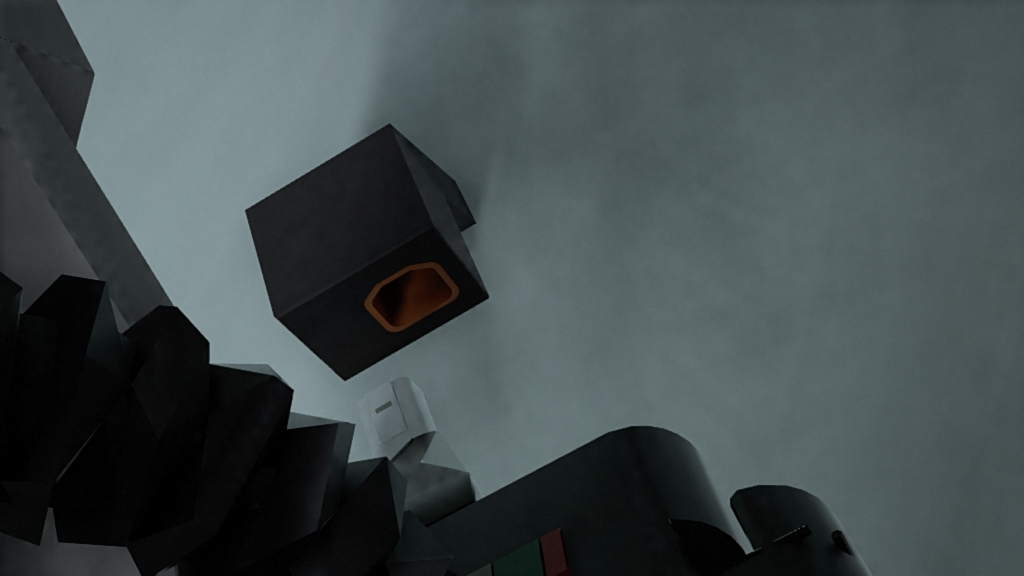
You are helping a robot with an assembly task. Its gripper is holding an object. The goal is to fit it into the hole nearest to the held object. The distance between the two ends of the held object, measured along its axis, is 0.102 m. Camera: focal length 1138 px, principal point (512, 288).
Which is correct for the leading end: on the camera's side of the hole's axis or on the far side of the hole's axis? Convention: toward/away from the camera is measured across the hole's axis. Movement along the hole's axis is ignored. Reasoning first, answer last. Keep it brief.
Leading end at (389, 398), hole at (412, 297)
Gap along the axis ≈ 7.5 mm
Pushed straight in, it lands at (378, 364)
Its miss has a component of 51.2 px away from the camera
Scale that way ≈ 3.89 px/mm
Offset = 51.2 / 3.89 = 13.2 mm
Answer: Far side
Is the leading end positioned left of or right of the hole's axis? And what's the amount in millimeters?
Left, 9.0 mm
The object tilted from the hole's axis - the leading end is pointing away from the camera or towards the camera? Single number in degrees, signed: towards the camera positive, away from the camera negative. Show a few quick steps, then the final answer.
Leading end at (389, 398)
10 mm back along its center line: (406, 447)
If it were straight, that would be at (405, 445)
The difference has a component of 1.9 px away from the camera
At about 3.57 px/mm, that's 1.9 / 3.57 = 0.5 mm
Its tail end leans asin(0.5 / 10) = 3° that way, so its leading end points towards the camera
Answer: 3
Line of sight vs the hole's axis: 49 deg
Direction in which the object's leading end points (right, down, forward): [-0.34, -0.73, 0.60]
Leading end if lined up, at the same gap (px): (425, 331)
